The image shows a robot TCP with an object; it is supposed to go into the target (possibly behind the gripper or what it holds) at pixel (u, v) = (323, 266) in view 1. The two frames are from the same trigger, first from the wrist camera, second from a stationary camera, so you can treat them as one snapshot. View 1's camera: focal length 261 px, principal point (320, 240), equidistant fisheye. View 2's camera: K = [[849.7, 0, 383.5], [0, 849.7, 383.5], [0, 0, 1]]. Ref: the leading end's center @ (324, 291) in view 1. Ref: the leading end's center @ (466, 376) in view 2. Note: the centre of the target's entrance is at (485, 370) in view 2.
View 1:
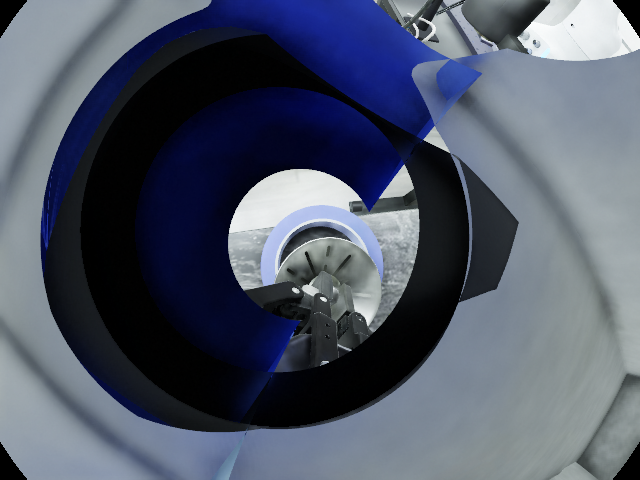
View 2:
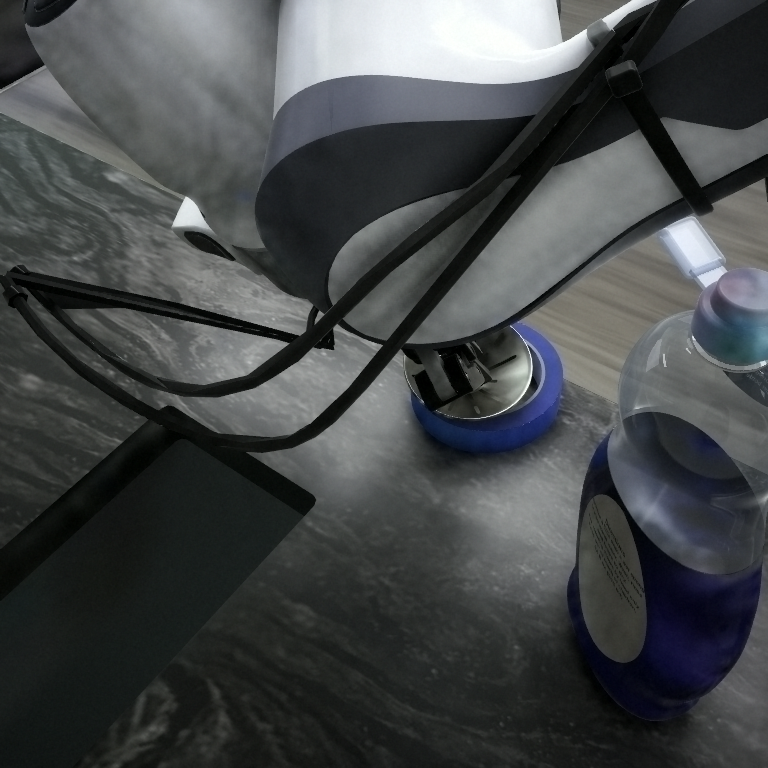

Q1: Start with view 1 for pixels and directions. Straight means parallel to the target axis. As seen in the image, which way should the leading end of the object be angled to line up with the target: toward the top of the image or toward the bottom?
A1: bottom
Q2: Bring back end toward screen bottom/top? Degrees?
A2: Toward screen top, 4.8°
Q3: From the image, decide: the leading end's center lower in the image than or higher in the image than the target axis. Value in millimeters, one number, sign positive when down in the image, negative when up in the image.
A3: +20
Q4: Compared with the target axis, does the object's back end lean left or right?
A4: Right
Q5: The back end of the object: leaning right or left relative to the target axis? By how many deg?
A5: Right, 8.9 degrees
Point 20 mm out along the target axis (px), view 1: (326, 266)
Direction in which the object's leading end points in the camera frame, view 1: [-0.24, 0.03, 0.97]
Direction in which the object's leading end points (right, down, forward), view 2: [0.02, 0.52, 0.86]
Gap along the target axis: 10 mm
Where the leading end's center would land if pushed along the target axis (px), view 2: (466, 386)
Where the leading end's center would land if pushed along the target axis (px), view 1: (323, 290)
